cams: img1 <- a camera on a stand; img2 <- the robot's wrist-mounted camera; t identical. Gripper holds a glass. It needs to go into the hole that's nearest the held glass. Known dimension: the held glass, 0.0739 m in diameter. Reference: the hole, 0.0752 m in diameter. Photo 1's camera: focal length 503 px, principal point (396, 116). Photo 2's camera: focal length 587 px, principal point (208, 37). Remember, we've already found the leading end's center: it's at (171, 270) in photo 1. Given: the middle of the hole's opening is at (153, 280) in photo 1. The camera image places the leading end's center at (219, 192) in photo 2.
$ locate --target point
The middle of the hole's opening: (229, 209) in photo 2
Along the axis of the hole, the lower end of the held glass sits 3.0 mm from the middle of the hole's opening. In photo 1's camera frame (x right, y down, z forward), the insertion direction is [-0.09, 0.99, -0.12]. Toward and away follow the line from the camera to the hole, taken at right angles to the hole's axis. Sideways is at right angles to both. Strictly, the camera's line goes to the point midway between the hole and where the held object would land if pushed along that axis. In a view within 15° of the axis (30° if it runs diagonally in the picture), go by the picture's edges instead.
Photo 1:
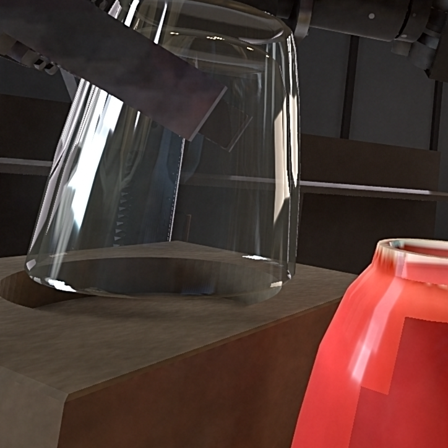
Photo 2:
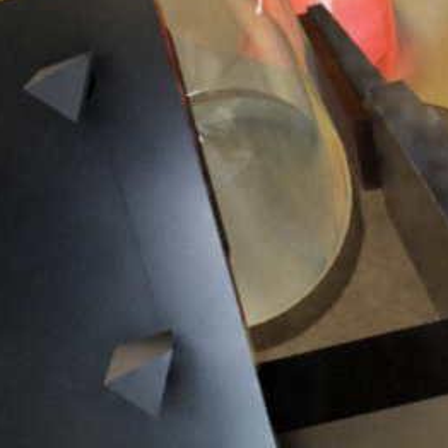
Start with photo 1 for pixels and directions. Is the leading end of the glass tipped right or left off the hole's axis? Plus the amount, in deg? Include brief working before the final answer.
Leading end at (171, 270)
50 mm back along its center line: (196, 108)
If it were straight, that would be at (194, 108)
The difference has a component of 1.4 px right
At about 3.39 px/mm, that's 1.4 / 3.39 = 0.4 mm
Its back end leans asin(0.4 / 50) = 0° that way
Answer: 0°
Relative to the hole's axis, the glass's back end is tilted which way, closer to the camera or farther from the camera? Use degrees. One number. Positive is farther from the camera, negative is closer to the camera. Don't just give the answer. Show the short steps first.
If it were straight, the glass would be seen about 78° from end-on
It's seen about 79° from end-on
Its back end leans 79 - 78 = 1° farther from the camera, so its leading end points closer to the camera
Answer: +1
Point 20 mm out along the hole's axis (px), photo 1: (163, 213)
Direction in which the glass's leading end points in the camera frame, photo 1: [-0.10, 0.99, -0.13]
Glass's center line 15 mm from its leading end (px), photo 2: (208, 169)
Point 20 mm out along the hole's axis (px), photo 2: (216, 179)
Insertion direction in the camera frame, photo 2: [0.20, 0.61, 0.77]
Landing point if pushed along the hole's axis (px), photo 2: (221, 196)
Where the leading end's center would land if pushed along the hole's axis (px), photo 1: (170, 280)
